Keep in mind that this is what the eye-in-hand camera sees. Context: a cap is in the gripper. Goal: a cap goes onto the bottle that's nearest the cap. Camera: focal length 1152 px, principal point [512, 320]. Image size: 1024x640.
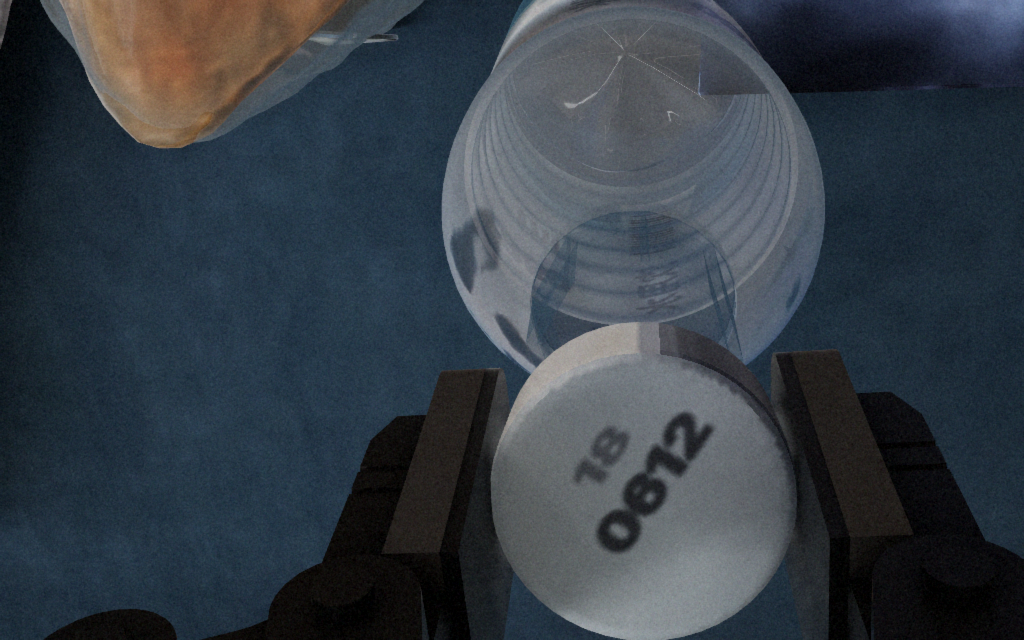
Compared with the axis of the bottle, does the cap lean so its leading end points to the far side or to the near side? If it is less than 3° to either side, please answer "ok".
Far side
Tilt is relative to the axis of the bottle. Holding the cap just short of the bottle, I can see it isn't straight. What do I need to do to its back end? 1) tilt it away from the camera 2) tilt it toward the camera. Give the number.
1
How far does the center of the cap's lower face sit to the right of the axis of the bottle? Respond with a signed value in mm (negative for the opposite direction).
0.5
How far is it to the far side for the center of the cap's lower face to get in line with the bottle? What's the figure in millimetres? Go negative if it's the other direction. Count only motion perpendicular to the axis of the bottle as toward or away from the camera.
-7.4
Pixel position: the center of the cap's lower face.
[641, 452]
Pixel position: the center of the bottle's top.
[634, 353]
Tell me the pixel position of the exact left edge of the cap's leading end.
[506, 454]
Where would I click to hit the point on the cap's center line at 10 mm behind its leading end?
[641, 483]
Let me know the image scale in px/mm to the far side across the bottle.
7.6
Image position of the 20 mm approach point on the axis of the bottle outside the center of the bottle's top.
[637, 444]
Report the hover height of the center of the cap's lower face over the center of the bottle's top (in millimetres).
9.7 mm
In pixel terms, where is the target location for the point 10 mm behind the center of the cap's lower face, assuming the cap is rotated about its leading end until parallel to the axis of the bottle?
[643, 504]
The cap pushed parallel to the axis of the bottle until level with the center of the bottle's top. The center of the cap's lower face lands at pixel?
[640, 408]
